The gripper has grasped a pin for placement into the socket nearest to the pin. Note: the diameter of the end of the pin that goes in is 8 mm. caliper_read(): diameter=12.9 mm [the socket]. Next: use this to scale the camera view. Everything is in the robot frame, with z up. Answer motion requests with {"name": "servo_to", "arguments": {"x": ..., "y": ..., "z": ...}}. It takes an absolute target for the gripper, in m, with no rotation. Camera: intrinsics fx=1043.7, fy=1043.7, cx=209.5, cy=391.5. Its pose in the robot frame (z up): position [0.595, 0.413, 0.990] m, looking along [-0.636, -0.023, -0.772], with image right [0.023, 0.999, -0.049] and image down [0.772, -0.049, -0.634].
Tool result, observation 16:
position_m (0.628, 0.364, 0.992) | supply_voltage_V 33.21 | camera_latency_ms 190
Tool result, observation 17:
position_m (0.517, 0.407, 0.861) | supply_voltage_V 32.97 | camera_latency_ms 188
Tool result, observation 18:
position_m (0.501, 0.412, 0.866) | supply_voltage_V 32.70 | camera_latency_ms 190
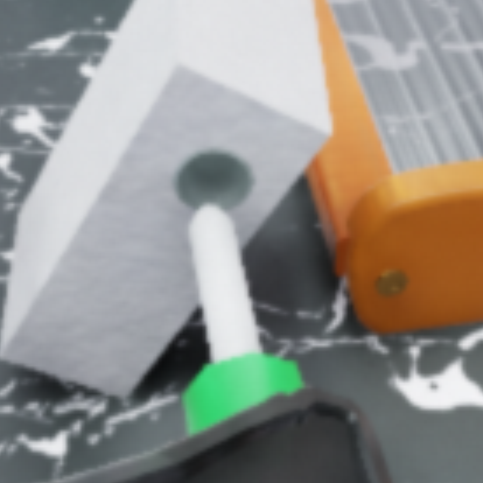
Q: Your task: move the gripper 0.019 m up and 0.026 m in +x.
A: {"name": "servo_to", "arguments": {"x": 0.527, "y": 0.412, "z": 0.885}}

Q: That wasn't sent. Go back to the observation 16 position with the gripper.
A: {"name": "servo_to", "arguments": {"x": 0.628, "y": 0.364, "z": 0.992}}
